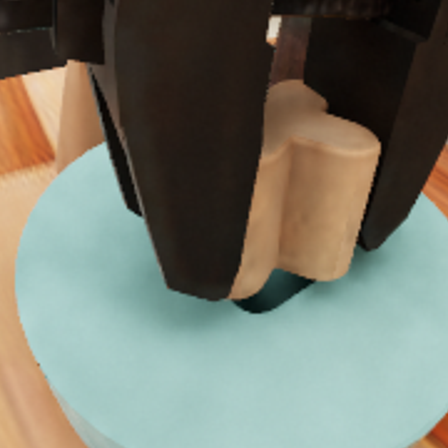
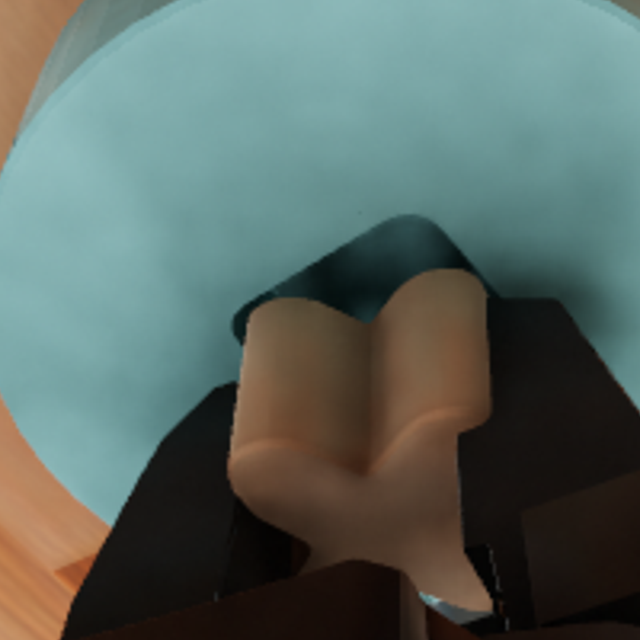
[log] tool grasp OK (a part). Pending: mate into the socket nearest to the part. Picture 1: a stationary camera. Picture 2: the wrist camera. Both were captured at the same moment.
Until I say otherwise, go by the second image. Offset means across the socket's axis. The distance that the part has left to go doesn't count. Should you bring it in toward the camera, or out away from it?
In toward the camera

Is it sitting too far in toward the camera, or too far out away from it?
Too far out away from it

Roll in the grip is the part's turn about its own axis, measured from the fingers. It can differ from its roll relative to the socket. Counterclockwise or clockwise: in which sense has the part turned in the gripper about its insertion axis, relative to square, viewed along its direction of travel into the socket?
Clockwise

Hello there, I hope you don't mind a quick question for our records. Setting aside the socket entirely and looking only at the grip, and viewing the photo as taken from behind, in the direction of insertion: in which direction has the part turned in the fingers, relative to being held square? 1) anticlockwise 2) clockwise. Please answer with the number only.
2

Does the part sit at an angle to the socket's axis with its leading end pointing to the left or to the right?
Right

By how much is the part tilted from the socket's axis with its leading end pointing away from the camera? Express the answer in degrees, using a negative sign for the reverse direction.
5

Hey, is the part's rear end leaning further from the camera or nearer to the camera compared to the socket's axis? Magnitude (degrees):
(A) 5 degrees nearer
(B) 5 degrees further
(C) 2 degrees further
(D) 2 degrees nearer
A

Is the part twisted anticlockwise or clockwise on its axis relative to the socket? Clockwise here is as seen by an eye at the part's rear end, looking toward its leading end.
Clockwise

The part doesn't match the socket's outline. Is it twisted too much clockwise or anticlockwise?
clockwise
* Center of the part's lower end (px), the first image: (260, 238)
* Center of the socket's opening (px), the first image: (258, 241)
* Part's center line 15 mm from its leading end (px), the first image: (269, 167)
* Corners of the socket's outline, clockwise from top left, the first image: (160, 225), (262, 180), (355, 253), (254, 323)
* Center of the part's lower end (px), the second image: (386, 381)
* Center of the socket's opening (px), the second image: (388, 341)
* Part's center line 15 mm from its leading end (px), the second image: (387, 469)
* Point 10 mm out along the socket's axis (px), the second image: (392, 401)
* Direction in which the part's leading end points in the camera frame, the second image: [-0.07, -0.43, 0.90]
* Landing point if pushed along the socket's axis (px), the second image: (385, 361)
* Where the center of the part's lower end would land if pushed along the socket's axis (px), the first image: (258, 252)
